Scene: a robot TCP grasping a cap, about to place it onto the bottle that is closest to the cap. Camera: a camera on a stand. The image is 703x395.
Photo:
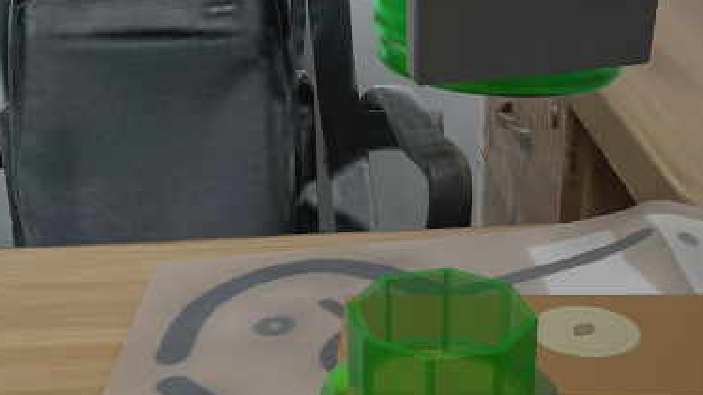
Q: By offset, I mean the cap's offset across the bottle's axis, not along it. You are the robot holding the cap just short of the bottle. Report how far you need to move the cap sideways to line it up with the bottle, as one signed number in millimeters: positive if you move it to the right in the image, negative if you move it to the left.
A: -6.2 mm
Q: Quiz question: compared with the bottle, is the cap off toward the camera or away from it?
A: Away from it
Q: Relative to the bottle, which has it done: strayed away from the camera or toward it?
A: away
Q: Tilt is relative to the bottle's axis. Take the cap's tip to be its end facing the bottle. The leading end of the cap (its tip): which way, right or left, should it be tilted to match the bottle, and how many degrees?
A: Right, 6°
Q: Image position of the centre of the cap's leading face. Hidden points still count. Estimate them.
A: (495, 61)
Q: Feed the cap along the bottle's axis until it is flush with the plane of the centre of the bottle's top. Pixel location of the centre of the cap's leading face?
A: (487, 296)
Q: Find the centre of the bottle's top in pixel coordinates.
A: (439, 310)
